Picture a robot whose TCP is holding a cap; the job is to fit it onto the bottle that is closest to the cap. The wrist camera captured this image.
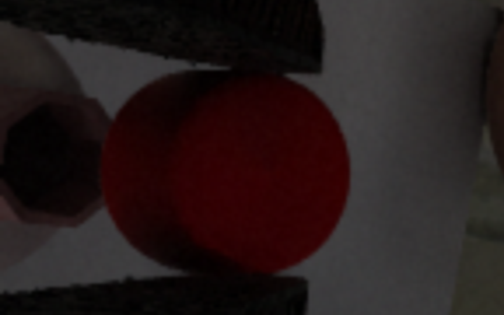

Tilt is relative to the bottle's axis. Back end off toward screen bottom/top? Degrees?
Toward screen top, 4°
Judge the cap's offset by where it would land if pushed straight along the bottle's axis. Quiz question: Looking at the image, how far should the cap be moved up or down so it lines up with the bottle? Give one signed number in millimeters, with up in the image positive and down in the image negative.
-1.1 mm
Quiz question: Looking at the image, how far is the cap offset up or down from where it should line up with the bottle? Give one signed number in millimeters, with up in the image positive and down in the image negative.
+1.1 mm
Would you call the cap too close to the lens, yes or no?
Yes
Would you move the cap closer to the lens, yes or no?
No
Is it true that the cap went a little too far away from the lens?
No
